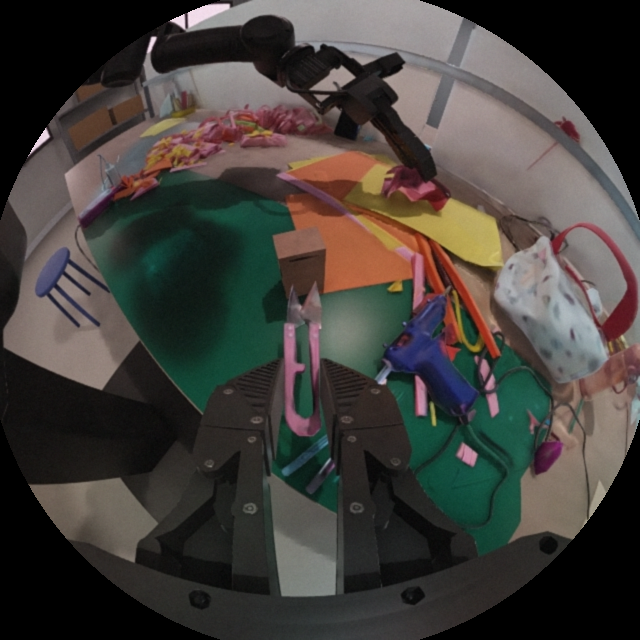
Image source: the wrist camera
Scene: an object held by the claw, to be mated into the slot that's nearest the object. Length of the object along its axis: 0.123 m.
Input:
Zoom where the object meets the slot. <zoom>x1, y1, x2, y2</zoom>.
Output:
<zoom>240, 250, 400, 410</zoom>
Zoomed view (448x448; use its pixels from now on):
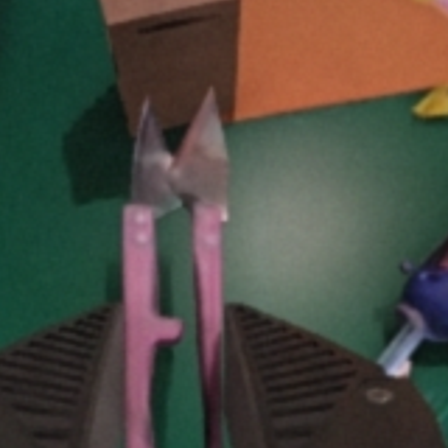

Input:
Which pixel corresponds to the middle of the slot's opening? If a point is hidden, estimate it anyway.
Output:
(179, 22)

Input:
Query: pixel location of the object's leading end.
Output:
(179, 89)

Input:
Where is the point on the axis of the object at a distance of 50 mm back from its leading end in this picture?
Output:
(180, 234)

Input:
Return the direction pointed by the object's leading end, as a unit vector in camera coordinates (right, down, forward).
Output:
[-0.04, -0.85, 0.52]

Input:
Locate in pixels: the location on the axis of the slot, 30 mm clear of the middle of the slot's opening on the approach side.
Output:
(203, 96)

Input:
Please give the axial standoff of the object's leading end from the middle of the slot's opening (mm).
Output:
24.4 mm

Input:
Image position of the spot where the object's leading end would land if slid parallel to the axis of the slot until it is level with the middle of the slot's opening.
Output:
(161, 29)

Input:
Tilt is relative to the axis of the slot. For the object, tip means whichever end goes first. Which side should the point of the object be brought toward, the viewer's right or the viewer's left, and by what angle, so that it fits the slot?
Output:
The viewer's left, 13°

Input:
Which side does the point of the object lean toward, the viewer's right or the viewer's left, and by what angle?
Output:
The viewer's right, 13°

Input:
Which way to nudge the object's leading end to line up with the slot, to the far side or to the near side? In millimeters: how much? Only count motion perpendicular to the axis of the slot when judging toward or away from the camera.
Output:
Near side, 0.6 mm

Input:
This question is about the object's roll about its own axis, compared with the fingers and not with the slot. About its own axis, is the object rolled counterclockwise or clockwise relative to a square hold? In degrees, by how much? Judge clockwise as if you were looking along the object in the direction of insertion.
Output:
Counterclockwise, 6°

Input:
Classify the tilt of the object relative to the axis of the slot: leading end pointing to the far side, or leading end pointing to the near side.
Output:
Far side

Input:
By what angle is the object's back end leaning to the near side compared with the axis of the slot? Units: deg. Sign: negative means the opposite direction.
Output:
9

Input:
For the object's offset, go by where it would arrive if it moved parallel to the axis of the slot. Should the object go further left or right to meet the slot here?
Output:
right
